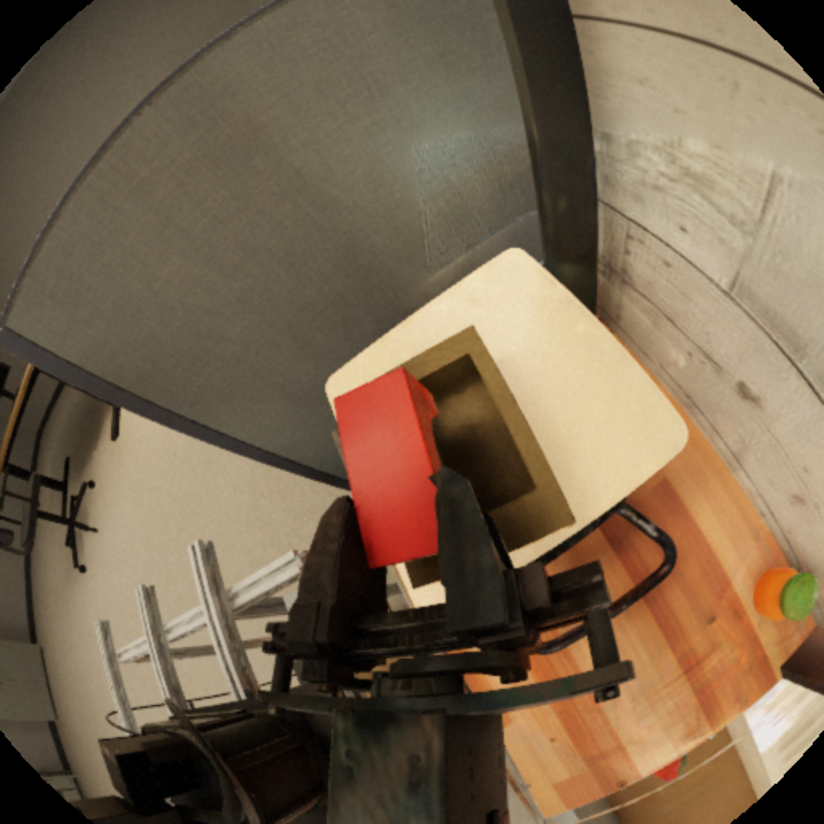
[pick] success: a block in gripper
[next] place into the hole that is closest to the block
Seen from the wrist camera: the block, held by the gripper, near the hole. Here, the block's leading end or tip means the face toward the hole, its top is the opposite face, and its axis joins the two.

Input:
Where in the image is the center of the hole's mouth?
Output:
(464, 433)

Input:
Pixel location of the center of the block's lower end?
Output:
(420, 476)

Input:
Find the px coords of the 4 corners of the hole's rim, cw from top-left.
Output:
(403, 387), (468, 352), (537, 488), (456, 525)

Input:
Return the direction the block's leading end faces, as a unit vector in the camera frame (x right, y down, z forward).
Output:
[0.38, 0.28, 0.88]

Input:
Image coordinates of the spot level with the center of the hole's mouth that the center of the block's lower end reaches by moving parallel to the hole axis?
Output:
(424, 478)

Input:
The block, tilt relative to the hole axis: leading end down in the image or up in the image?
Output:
up

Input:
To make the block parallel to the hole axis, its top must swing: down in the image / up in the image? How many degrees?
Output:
4° up

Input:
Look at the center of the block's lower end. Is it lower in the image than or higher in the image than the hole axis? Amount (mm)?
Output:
16.7 mm lower

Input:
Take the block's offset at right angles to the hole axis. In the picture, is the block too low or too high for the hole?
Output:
It's too low in the picture.

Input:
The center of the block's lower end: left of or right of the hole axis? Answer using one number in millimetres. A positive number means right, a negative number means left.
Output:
-17.0

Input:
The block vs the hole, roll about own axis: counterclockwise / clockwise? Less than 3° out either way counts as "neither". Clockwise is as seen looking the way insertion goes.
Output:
clockwise

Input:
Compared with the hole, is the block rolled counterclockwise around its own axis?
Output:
no

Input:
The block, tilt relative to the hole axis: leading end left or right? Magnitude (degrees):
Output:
1° left

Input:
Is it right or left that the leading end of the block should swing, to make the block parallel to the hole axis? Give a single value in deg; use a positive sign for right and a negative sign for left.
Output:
1
